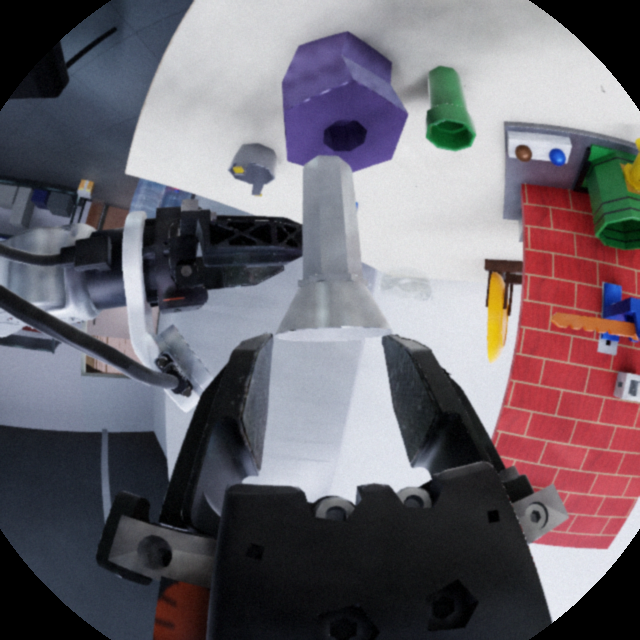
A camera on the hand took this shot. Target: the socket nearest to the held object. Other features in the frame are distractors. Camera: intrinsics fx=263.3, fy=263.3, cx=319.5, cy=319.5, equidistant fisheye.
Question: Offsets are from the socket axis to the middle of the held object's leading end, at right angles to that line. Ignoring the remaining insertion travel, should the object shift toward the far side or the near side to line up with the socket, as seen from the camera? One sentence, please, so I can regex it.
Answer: It should shift toward the far side.
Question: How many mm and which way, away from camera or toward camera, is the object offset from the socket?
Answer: 4.6 mm toward the camera.
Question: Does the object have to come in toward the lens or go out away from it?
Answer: out
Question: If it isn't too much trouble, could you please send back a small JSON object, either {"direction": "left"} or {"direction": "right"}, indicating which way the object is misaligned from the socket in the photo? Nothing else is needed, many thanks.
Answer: {"direction": "left"}
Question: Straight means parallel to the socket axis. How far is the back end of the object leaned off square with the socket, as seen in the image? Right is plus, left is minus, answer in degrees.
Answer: -5°
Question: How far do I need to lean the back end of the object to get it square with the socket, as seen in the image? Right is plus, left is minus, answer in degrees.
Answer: 5°
